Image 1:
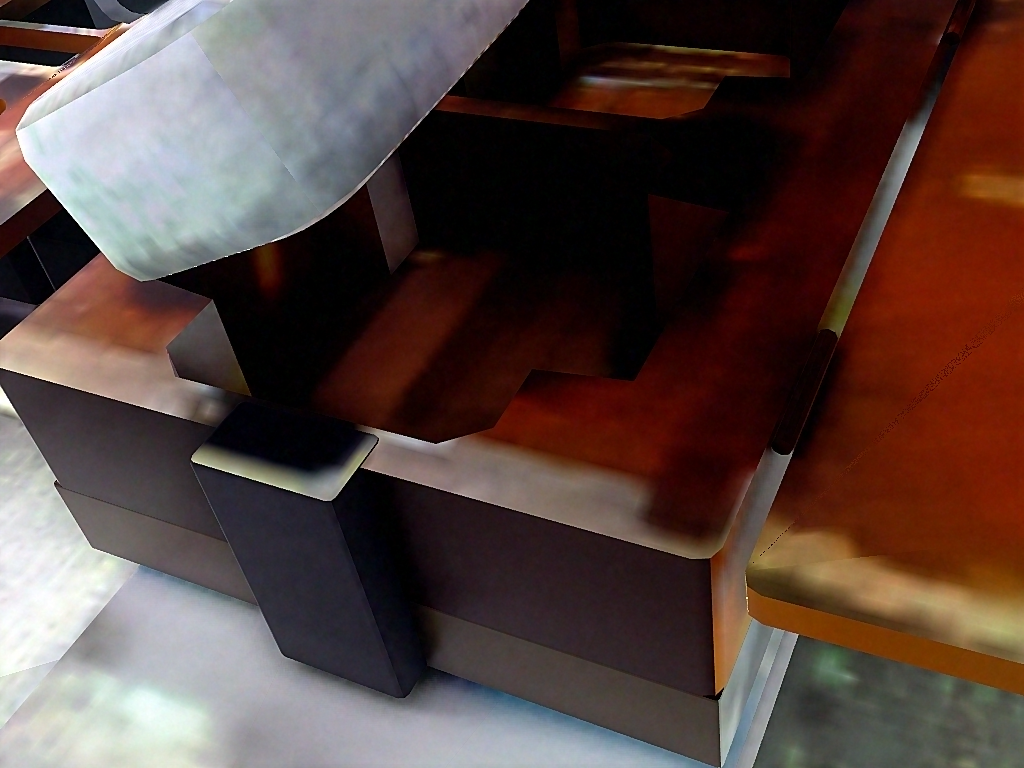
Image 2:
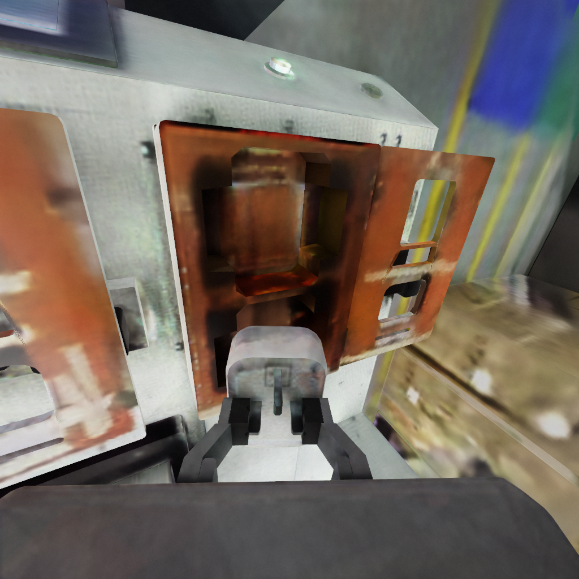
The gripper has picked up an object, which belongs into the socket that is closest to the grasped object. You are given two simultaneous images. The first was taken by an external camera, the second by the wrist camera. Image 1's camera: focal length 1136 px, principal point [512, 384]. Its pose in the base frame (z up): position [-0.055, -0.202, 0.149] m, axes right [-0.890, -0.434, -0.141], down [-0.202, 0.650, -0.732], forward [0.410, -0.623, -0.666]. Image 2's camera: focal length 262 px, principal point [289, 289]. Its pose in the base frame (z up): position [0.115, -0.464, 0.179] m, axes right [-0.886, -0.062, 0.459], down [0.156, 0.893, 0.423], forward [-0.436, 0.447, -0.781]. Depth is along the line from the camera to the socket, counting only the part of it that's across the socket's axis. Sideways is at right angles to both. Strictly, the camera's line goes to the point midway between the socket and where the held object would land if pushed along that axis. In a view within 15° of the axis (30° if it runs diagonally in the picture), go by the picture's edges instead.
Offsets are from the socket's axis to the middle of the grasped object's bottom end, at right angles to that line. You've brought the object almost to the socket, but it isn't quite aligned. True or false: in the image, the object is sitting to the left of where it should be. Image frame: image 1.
True

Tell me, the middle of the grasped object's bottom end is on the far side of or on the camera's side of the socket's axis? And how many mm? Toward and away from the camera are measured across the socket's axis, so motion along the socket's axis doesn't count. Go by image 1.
6.1 mm to the far side

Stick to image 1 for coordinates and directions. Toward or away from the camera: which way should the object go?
Toward the camera

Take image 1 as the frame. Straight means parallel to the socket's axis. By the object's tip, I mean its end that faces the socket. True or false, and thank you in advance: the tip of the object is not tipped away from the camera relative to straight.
True

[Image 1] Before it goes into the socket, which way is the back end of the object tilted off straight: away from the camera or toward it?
The back end is tilted 15° away from the camera.
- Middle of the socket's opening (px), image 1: [433, 244]
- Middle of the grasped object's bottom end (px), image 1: [349, 131]
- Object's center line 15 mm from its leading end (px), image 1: [295, 52]
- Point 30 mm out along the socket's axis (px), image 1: [397, 88]
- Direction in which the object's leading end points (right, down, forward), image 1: [0.50, 0.74, 0.45]
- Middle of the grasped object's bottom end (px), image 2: [275, 370]
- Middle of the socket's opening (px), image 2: [276, 347]
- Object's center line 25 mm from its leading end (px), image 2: [275, 401]
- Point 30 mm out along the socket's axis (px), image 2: [295, 373]
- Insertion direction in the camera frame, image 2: [-0.46, -0.42, 0.78]
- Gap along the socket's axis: 21.4 mm
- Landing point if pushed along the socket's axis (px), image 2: [263, 351]
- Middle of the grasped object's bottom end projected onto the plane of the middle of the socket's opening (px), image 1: [377, 237]
